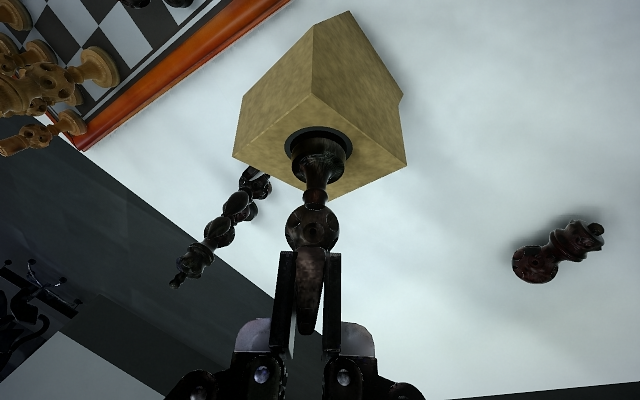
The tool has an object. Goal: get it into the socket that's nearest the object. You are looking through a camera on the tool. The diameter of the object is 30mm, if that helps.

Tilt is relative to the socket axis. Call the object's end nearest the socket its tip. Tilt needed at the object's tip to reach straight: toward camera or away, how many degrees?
Toward, 8°
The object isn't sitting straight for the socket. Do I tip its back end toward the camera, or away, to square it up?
Away
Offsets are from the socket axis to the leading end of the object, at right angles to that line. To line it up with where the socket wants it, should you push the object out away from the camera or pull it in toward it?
Pull in
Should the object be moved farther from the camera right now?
No
